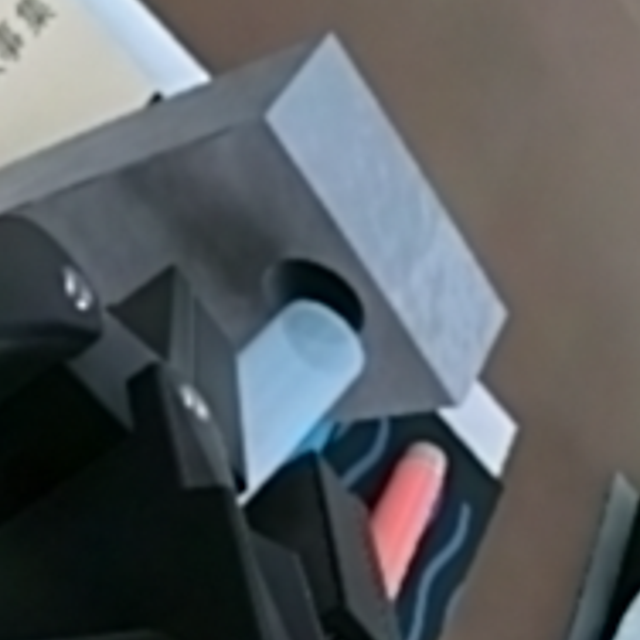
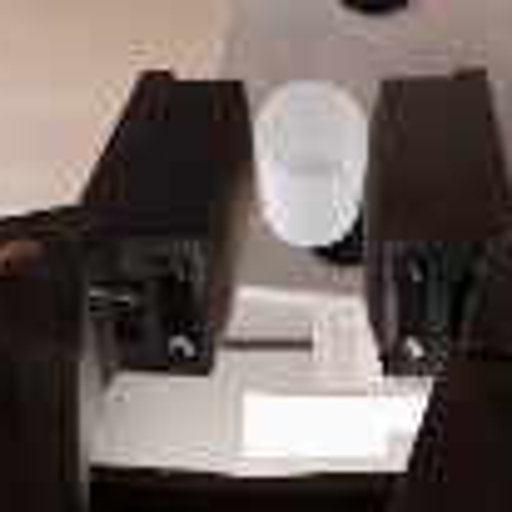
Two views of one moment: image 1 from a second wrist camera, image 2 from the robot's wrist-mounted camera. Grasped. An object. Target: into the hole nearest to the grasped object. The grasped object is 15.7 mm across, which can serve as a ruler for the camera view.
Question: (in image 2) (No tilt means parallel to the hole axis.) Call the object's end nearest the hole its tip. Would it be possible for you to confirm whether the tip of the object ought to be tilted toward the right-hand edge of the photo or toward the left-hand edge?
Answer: It ought to be tilted toward the right-hand edge.
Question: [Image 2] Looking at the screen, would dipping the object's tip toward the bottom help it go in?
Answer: No
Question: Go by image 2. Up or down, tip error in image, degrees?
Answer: Down 6.6°
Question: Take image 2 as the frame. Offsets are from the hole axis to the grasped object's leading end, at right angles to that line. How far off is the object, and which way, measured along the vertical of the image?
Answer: 2 mm toward the top
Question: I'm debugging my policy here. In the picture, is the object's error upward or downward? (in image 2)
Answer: Upward
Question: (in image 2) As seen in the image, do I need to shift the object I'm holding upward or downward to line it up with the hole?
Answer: downward
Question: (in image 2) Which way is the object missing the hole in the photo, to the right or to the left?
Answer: It's missing it to the left.
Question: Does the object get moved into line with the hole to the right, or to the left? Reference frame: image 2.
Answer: right
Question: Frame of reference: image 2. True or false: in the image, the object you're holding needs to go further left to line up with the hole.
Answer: False
